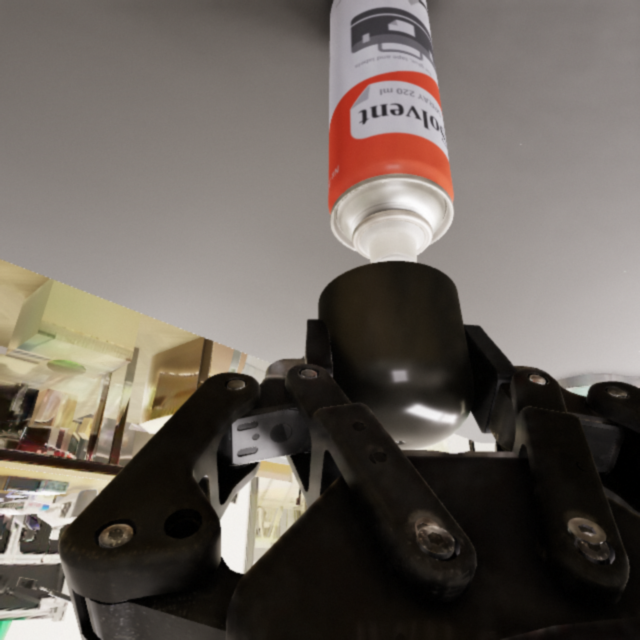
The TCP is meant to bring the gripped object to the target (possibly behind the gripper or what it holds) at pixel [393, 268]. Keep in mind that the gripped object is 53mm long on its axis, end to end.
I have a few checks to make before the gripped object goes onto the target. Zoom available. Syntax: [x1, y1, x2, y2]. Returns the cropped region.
[210, 210, 530, 530]
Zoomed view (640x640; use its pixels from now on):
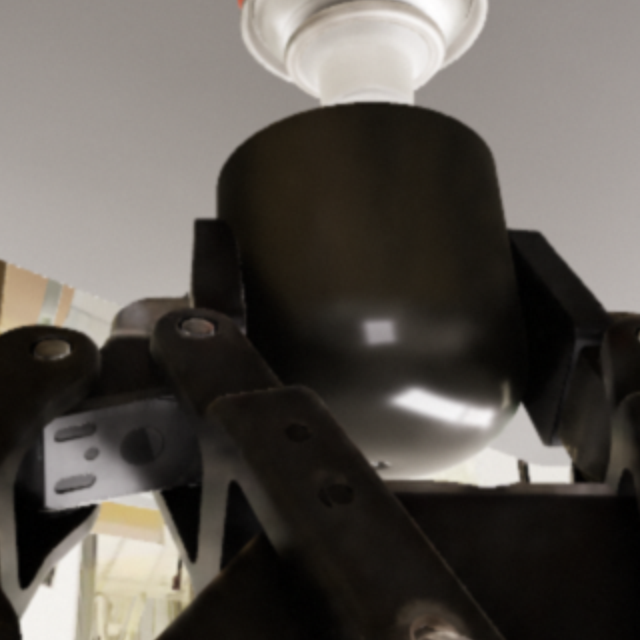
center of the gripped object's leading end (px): (354, 189)
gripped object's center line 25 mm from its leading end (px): (364, 307)

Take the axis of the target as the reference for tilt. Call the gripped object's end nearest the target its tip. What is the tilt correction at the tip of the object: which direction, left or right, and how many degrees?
Right, 1.8°
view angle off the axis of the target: 57.5°
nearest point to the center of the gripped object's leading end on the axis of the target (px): (372, 189)

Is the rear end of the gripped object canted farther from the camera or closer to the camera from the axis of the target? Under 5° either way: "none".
closer

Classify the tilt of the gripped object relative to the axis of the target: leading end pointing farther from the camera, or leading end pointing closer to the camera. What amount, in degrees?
6.1° farther
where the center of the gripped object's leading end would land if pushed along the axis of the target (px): (350, 116)
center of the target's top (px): (367, 116)
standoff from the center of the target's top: 16 mm
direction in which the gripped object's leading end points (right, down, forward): [0.00, -0.84, 0.54]
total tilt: 6.4°
